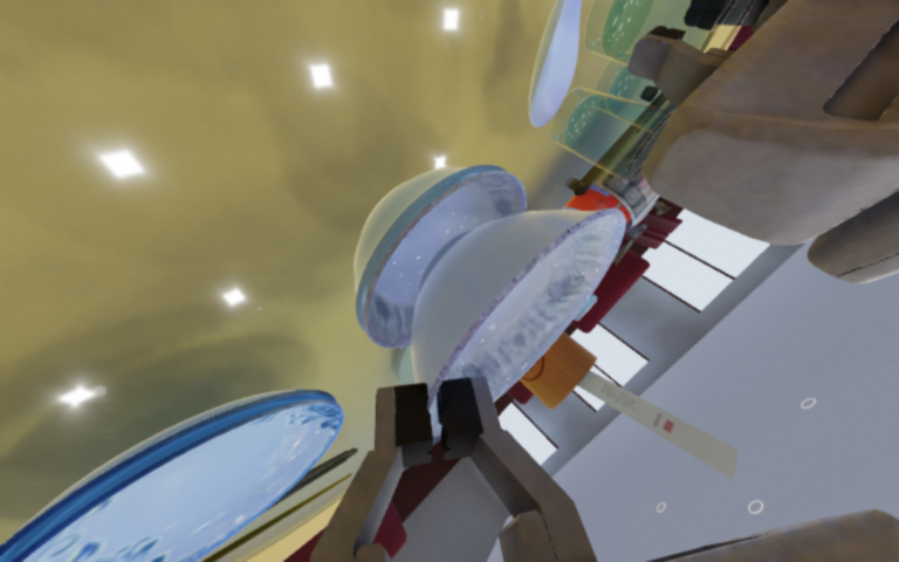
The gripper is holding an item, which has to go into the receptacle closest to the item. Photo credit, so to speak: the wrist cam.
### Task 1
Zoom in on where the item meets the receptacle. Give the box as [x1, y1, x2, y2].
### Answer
[220, 30, 560, 370]
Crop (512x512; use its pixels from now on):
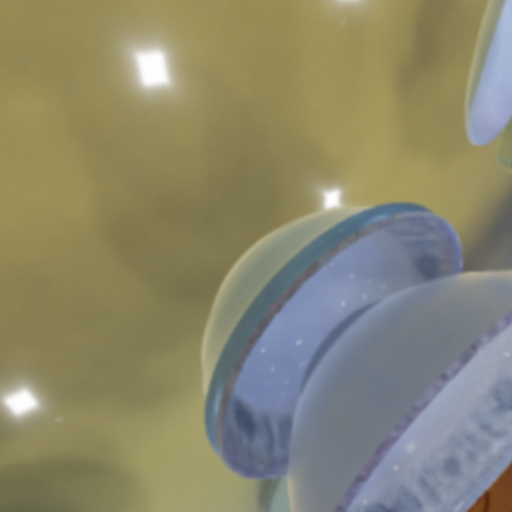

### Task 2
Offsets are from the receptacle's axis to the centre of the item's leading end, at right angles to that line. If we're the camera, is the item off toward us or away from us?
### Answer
toward us

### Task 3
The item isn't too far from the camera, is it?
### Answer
No, it isn't.

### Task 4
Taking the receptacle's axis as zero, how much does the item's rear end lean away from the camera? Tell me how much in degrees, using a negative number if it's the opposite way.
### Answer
-6

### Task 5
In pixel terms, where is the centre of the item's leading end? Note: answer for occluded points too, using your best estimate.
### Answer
(360, 365)

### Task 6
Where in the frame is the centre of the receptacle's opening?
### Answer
(358, 364)

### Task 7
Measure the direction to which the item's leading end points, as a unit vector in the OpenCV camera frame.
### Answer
[-0.63, -0.58, 0.51]

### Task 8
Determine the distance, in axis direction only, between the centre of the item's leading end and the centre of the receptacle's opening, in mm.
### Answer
5.9 mm

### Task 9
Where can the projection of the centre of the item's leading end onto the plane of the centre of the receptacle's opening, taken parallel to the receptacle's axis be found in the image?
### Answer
(348, 354)

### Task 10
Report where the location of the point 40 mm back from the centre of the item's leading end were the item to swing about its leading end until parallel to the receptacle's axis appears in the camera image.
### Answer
(453, 444)

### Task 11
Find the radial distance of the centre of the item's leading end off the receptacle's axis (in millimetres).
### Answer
11.2 mm
